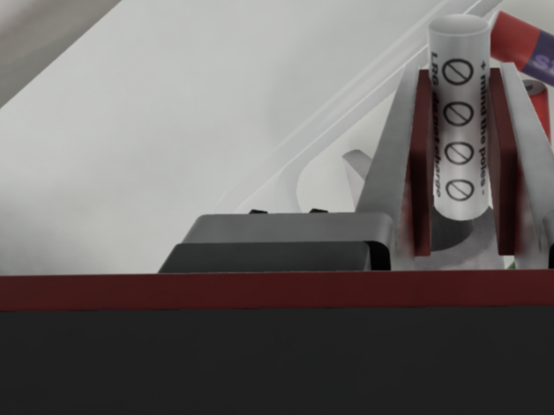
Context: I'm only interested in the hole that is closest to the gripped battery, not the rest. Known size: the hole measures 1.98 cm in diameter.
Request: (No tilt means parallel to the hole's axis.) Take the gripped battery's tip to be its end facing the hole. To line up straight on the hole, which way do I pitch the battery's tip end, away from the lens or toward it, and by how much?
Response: Toward the lens, 3°
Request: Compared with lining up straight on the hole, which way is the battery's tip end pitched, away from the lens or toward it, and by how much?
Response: Away from the lens, 3°
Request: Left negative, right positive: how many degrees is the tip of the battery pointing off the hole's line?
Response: -7°
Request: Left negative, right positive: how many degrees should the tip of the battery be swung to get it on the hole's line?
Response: 7°
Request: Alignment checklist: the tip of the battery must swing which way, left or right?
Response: right
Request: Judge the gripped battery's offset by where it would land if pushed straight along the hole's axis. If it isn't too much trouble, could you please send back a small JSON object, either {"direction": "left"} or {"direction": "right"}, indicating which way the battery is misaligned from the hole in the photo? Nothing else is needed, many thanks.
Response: {"direction": "right"}
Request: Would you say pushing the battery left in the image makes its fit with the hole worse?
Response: No
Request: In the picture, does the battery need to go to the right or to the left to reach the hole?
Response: It needs to go to the left.
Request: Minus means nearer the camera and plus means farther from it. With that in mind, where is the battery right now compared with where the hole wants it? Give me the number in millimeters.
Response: -1 mm
